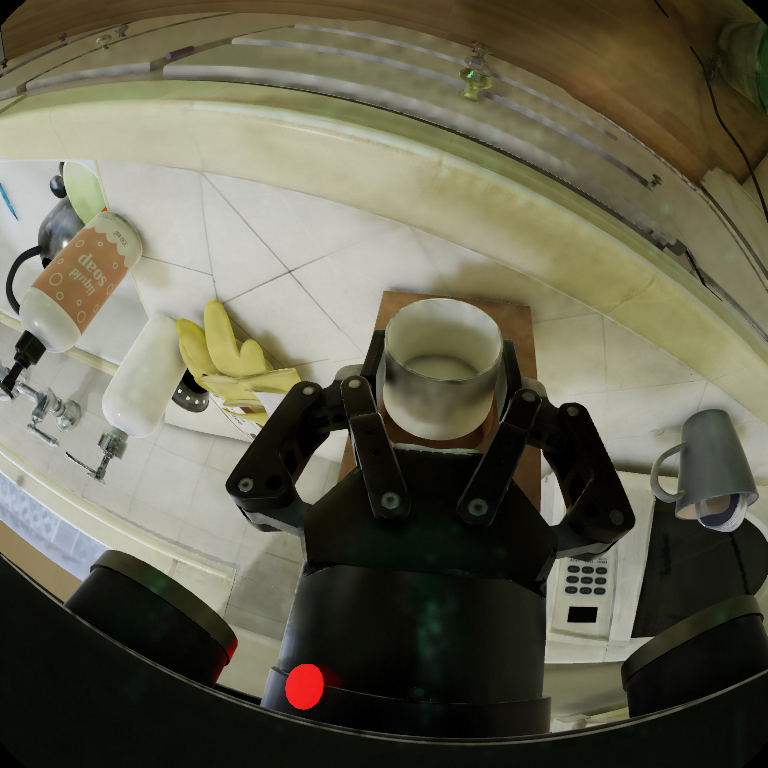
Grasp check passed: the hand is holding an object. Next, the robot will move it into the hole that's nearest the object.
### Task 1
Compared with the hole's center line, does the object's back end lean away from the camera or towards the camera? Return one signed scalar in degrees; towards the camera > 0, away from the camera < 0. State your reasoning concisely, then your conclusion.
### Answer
Leading end at (437, 395)
50 mm back along its center line: (442, 341)
If it were straight, that would be at (444, 339)
The difference has a component of 1.8 px towards the camera
At about 1.68 px/mm, that's 1.8 / 1.68 = 1.1 mm
Its back end leans asin(1.1 / 50) = 1° that way, so its leading end points away from the camera
Answer: 1

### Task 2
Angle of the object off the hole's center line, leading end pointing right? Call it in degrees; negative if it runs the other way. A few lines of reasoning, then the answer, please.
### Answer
Leading end at (437, 395)
50 mm back along its center line: (442, 341)
If it were straight, that would be at (444, 339)
The difference has a component of 1.2 px left
At about 2.19 px/mm, that's 1.2 / 2.19 = 0.5 mm
Its back end leans asin(0.5 / 50) = 1° that way, so its leading end points right
Answer: 1

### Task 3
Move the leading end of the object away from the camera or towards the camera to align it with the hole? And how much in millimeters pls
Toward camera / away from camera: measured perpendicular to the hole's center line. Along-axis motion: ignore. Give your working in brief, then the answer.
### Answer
Leading end at (437, 395), hole at (435, 408)
Gap along the axis ≈ 4.9 mm
Pushed straight in, it lands at (436, 400)
Its miss has a component of 8.5 px away from the camera
Scale that way ≈ 1.5 px/mm
Offset = 8.5 / 1.5 = 5.7 mm
Answer: towards, 5.7 mm
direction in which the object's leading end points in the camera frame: [0.07, 0.52, 0.85]
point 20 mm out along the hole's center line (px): (437, 390)
